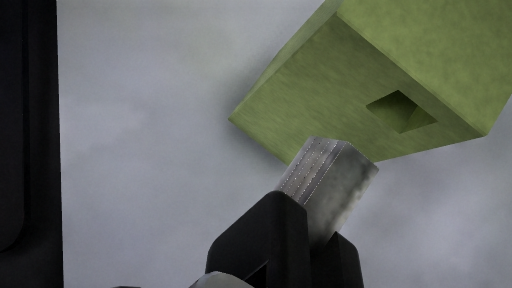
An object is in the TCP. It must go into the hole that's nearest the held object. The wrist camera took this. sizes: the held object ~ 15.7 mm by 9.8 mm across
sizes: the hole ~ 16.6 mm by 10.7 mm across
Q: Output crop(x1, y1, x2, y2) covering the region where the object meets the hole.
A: crop(200, 30, 440, 270)
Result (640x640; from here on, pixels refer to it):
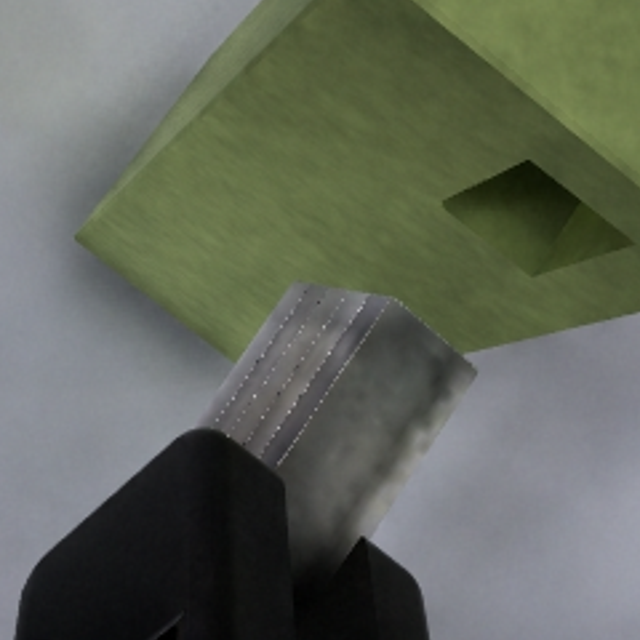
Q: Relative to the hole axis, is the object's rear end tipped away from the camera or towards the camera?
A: Away
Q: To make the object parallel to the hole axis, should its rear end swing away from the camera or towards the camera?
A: Towards
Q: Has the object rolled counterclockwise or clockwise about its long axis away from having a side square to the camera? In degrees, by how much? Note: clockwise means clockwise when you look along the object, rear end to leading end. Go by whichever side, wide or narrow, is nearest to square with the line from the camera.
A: Clockwise, 30°
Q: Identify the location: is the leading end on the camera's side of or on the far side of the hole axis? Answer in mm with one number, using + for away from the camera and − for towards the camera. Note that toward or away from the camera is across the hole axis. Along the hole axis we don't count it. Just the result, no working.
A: -0.4
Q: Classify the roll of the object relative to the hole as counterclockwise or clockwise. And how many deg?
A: Clockwise, 15°
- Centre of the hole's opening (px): [530, 222]
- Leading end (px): [384, 320]
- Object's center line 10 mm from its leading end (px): [315, 422]
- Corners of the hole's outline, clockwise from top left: [437, 203], [531, 158], [636, 244], [530, 278]
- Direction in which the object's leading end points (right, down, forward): [0.57, -0.80, 0.17]
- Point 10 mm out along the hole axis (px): [468, 317]
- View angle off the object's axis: 76°
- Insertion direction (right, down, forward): [0.57, -0.78, 0.26]
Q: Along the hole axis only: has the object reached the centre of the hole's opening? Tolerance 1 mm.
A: No
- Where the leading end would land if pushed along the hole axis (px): [475, 185]
